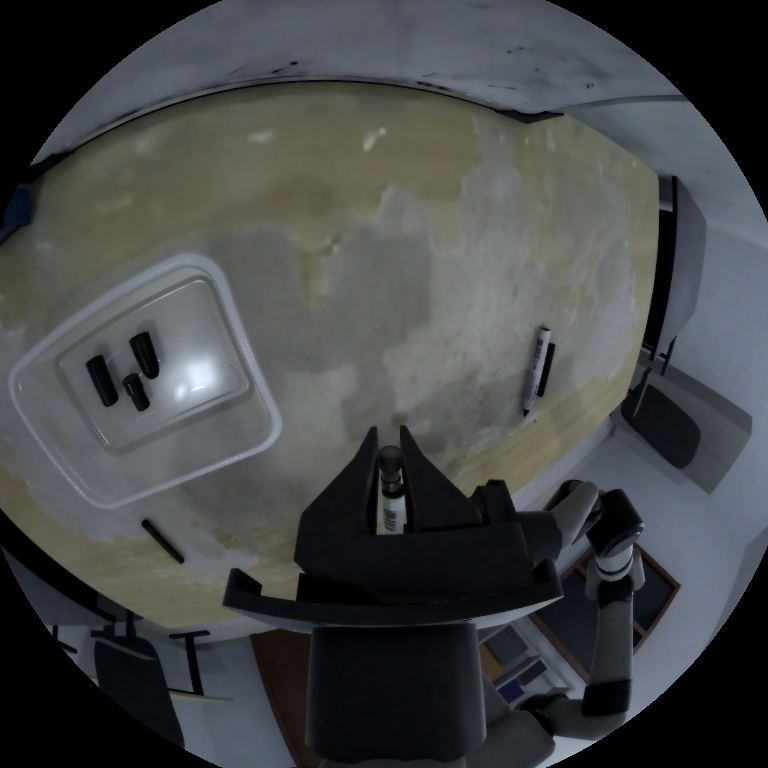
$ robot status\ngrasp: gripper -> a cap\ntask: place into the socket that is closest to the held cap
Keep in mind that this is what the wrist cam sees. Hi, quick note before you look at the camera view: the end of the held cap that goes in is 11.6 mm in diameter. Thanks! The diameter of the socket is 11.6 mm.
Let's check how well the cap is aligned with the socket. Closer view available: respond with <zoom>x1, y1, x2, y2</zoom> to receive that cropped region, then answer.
<zoom>350, 450, 450, 550</zoom>
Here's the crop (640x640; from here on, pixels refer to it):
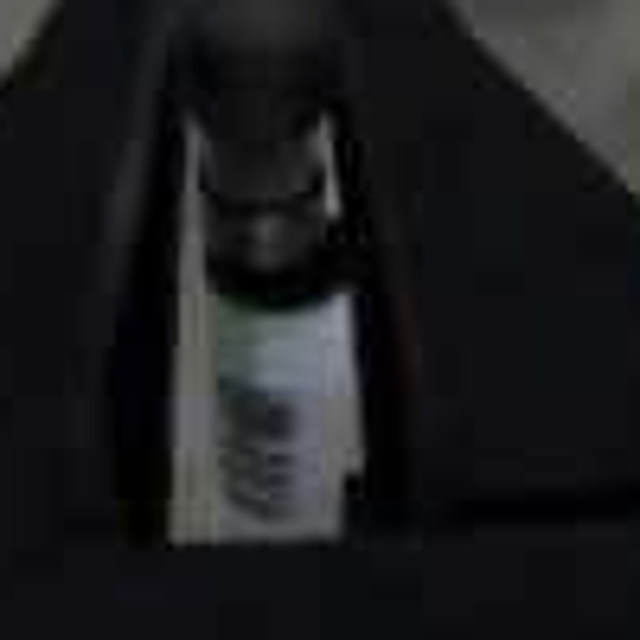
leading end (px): [262, 225]
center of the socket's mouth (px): [279, 254]
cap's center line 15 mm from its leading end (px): [258, 97]
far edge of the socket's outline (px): [278, 205]
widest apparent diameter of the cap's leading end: 127 px
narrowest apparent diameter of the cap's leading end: 81 px
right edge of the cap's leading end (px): [326, 224]
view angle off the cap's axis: 49°
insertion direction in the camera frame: [0.02, 0.87, 0.50]
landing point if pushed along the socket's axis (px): [262, 257]
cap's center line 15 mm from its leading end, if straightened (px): [261, 114]
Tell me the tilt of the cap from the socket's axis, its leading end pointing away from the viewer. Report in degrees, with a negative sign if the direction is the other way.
-9
